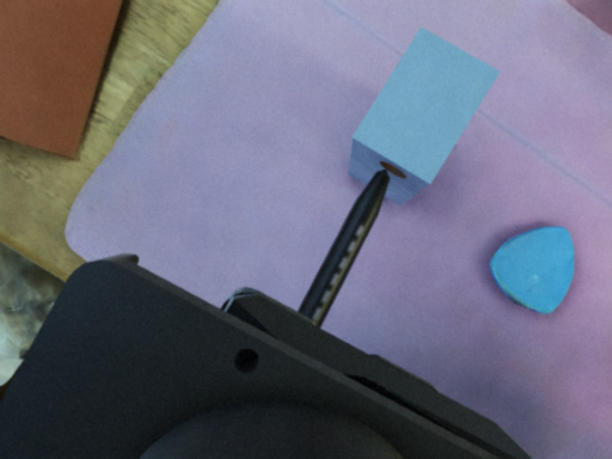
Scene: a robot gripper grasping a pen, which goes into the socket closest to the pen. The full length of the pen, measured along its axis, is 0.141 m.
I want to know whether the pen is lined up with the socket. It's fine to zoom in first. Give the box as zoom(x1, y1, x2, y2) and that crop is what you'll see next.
zoom(310, 120, 460, 270)
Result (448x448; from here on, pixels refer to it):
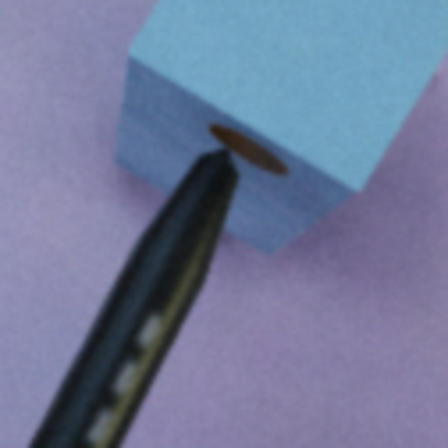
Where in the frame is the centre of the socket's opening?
(248, 150)
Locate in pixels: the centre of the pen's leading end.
(228, 147)
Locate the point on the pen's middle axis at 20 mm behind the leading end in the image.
(158, 283)
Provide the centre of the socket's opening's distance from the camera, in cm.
18.8 cm
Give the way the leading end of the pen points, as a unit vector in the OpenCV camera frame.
[0.46, -0.88, 0.09]
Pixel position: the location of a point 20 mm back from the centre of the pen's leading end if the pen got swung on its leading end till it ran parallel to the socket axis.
(147, 278)
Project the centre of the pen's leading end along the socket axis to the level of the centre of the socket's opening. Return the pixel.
(234, 138)
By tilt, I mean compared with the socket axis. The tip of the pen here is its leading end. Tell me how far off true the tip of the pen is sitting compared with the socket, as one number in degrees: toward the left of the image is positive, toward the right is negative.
4.4°
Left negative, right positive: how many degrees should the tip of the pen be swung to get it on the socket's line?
4.4°
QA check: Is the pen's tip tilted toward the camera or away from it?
The tip is tilted 4.4° away from the camera.
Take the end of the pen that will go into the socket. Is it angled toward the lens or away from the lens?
Away from the lens
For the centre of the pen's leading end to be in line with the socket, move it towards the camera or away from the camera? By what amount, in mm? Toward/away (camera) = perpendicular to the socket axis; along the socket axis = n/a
Can't tell exactly from this view: somewhere between 4.0 mm towards and 6.0 mm away. A closer look or another angle would help.
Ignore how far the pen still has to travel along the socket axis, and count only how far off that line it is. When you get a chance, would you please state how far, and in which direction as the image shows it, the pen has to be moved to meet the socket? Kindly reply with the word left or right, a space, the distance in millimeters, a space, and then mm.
right 2.3 mm
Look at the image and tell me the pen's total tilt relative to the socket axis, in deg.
6.2
